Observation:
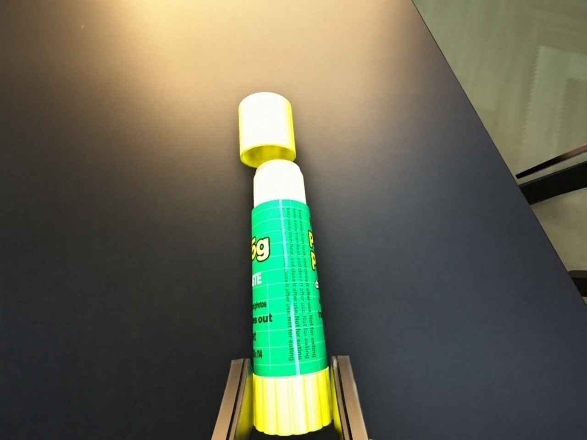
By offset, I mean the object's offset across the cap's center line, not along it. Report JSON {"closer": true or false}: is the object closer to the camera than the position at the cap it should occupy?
{"closer": false}

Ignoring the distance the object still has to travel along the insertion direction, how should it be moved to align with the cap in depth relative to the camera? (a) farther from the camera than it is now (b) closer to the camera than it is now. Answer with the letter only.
b

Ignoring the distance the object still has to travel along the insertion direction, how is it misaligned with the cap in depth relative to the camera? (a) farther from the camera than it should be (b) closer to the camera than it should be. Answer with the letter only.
a

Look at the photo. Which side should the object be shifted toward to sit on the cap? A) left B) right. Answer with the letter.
A

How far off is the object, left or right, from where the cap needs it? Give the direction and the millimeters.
5 mm right

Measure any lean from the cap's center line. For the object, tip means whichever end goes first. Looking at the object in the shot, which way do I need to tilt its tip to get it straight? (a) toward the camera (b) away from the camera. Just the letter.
a

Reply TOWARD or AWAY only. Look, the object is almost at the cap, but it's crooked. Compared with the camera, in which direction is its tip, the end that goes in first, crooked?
AWAY

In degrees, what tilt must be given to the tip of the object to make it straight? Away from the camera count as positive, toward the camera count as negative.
-12°
